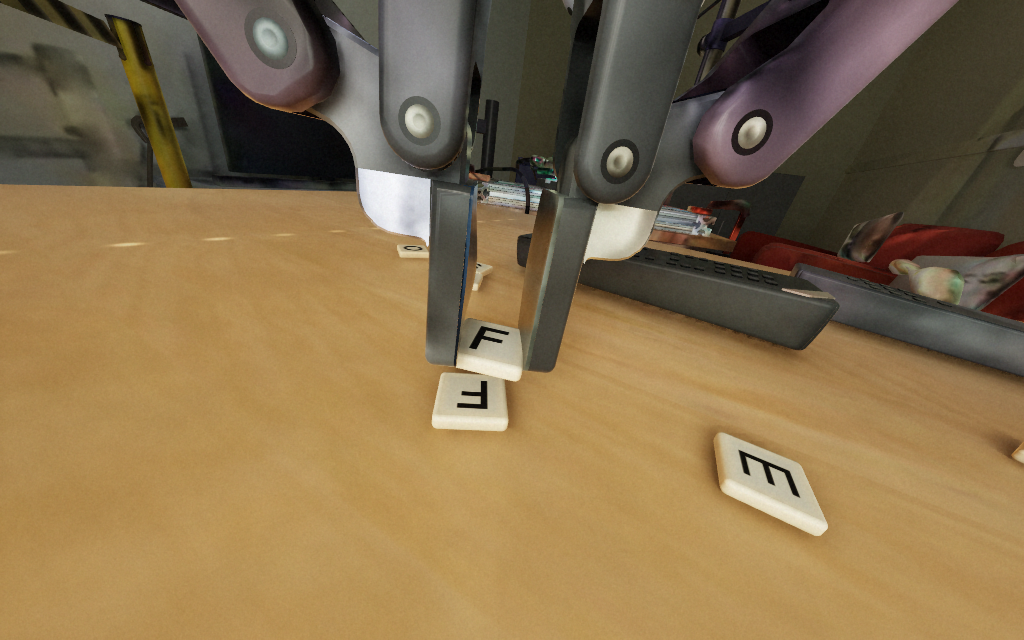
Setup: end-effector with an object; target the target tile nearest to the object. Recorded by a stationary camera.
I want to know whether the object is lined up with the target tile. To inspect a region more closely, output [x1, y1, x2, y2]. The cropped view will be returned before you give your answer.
[420, 290, 600, 470]
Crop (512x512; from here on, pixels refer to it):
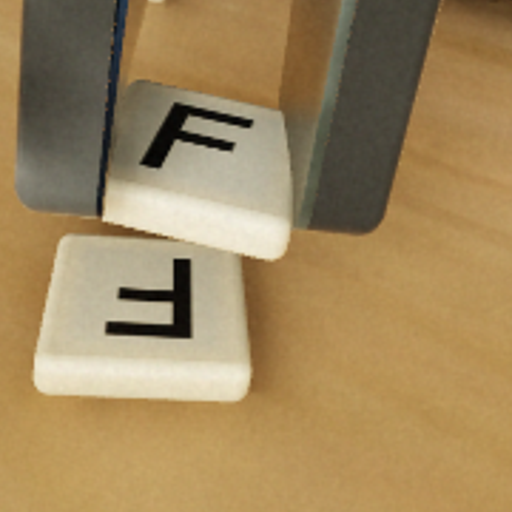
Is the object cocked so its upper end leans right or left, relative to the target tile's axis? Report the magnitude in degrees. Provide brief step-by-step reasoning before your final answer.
Leading end at (196, 179)
10 mm back along its center line: (210, 83)
If it were straight, that would be at (209, 81)
The difference has a component of 1.1 px right
At about 11.79 px/mm, that's 1.1 / 11.79 = 0.1 mm
Its upper end leans asin(0.1 / 10) = 1° that way, so its leading end points left
=> 1° right
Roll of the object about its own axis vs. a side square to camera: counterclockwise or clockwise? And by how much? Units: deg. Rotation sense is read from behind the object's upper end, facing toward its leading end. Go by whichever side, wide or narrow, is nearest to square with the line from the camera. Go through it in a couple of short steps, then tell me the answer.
Across its leading end, its midline runs from (97, 156) to (298, 203)
Square to the camera, that would run from (92, 165) to (299, 193)
So it's rolled about 9° clockwise
=> 9° clockwise
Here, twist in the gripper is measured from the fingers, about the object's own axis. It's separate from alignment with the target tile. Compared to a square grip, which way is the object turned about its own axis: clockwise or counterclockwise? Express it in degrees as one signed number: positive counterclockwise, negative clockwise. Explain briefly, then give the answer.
Across its leading end, its midline runs from (97, 156) to (298, 203)
Square in the fingers, that would run from (91, 168) to (298, 190)
So it's rolled about 12° clockwise
=> -12
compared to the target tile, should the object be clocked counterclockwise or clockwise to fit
counterclockwise
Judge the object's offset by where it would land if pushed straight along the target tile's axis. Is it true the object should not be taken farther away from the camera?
Yes
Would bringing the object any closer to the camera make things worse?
No
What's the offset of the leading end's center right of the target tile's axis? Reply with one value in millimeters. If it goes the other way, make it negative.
3.1
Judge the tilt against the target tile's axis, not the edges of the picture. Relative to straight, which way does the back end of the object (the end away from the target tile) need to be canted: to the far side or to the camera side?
Far side
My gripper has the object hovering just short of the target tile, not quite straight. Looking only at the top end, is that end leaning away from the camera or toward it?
Toward the camera.
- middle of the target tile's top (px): (149, 294)
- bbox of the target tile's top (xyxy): [30, 227, 255, 374]
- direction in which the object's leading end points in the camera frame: [-0.15, 0.87, 0.47]
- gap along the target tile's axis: 12.1 mm
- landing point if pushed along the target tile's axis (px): (182, 284)
